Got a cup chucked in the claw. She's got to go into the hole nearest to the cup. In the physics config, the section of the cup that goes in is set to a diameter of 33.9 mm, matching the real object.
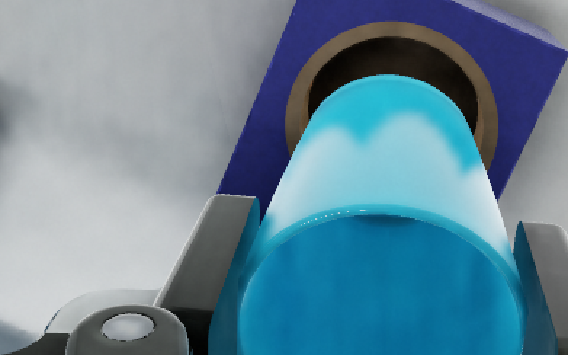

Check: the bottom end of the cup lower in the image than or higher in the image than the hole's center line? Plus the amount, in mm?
lower, 2.3 mm
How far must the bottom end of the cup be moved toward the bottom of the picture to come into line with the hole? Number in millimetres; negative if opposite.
-2.3
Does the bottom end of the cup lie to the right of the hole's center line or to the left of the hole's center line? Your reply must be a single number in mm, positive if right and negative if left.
-0.3
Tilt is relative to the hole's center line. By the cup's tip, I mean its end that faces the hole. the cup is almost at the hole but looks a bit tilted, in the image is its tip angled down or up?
its tip is angled up.
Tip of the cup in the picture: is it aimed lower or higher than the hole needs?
higher
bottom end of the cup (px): [388, 149]
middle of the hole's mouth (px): [391, 127]
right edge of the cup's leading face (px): [473, 150]
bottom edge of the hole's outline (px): [390, 215]
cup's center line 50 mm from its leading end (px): [379, 321]
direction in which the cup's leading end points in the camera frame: [0.04, -0.41, 0.91]
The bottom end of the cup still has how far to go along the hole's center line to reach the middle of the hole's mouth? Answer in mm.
Hard to tell when looking along the axis: about 3 to 22 mm. A look from the side would settle it.
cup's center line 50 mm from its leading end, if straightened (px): [379, 246]
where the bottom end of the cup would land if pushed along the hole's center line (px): [389, 139]
